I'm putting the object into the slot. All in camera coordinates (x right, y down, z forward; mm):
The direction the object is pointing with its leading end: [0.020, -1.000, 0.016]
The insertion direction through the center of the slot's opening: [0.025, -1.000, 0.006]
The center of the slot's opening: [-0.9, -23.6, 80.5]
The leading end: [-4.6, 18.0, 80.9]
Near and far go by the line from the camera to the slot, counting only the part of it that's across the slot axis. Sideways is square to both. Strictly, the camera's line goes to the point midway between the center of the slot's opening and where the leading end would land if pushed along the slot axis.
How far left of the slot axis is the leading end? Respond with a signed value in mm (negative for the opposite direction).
3
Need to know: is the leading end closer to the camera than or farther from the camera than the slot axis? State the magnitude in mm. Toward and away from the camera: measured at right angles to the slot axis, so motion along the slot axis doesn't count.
farther, 1 mm
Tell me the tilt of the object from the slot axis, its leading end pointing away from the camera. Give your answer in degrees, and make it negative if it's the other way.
1
